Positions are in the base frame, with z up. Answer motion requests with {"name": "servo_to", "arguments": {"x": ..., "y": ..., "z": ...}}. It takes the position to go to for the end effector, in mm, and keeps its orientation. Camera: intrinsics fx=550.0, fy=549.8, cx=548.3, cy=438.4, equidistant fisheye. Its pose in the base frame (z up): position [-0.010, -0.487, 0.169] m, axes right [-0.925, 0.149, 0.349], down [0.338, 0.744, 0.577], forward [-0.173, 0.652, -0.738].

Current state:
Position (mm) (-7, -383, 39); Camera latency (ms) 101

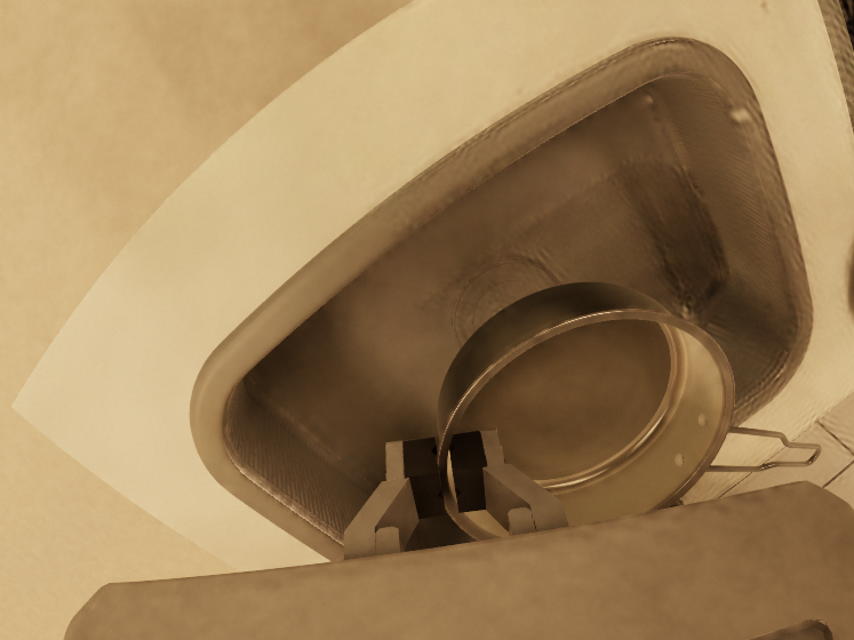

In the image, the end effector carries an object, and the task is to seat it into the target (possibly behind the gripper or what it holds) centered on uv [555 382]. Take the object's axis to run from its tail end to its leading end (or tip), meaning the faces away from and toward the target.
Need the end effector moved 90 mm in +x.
{"name": "servo_to", "arguments": {"x": 83, "y": -383, "z": 39}}
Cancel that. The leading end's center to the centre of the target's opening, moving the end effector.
{"name": "servo_to", "arguments": {"x": -10, "y": -373, "z": 17}}
